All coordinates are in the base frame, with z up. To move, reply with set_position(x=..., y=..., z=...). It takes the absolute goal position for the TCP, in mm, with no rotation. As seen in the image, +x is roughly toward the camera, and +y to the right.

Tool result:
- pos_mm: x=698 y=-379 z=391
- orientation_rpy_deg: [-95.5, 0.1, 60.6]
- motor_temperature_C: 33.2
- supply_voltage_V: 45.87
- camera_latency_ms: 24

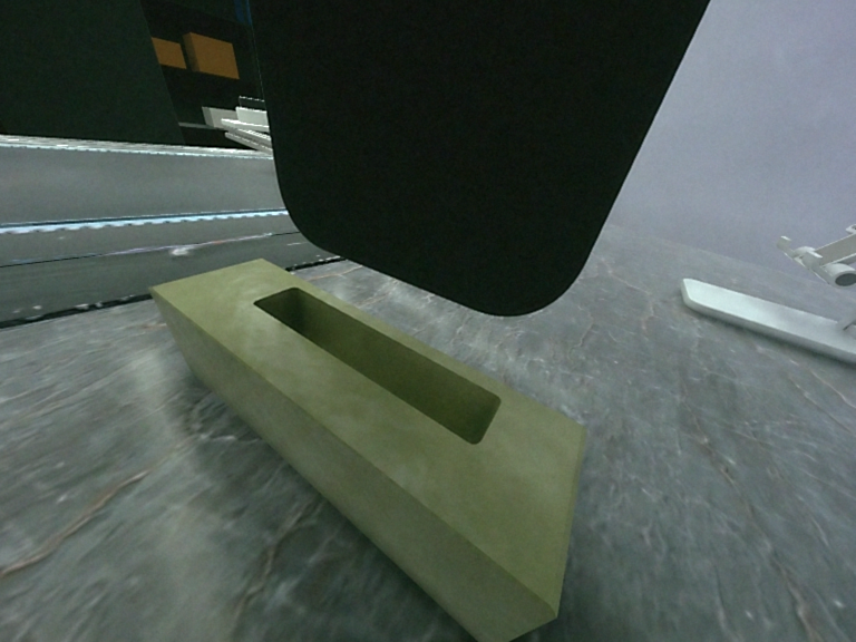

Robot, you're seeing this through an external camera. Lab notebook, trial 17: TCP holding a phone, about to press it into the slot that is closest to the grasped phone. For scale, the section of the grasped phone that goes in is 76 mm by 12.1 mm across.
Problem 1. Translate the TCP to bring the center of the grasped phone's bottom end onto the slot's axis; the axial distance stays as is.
set_position(x=703, y=-388, z=391)
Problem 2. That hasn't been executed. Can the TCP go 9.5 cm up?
set_position(x=698, y=-379, z=486)
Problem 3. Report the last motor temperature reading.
33.2 C
